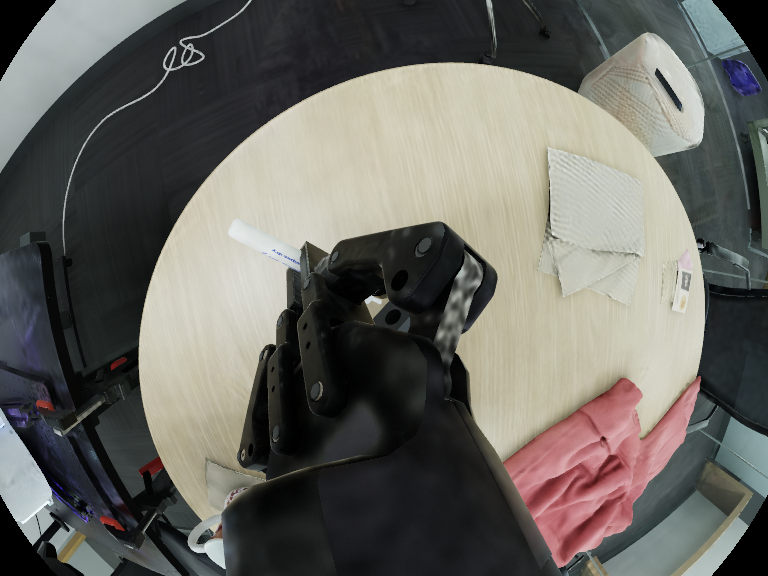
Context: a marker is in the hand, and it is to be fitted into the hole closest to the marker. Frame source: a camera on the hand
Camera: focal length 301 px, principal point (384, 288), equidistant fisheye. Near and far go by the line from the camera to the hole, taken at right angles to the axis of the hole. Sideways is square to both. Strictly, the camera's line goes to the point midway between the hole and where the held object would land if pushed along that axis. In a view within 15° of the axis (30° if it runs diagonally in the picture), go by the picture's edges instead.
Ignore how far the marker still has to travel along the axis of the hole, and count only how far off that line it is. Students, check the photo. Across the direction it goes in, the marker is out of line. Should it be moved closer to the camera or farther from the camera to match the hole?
Farther

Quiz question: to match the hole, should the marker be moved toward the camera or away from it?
Away from it

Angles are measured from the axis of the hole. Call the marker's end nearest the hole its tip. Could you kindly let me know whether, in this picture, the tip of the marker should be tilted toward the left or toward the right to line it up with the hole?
The tip should be tilted toward the left.

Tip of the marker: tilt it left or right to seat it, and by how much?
Left by 16°
